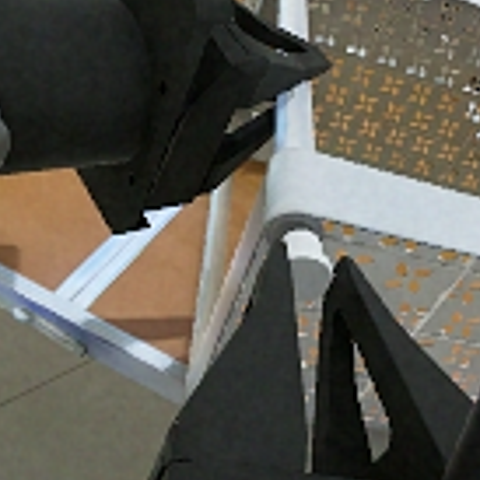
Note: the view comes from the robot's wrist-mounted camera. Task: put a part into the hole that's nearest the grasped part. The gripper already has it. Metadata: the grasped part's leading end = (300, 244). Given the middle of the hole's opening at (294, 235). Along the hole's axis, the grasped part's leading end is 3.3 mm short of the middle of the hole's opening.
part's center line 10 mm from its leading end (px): (300, 266)
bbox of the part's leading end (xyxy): [279, 228, 320, 260]
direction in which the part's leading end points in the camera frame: [-0.05, -0.60, 0.80]
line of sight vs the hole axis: 46.4°
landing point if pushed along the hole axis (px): (299, 237)
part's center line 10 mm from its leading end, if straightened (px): (300, 269)
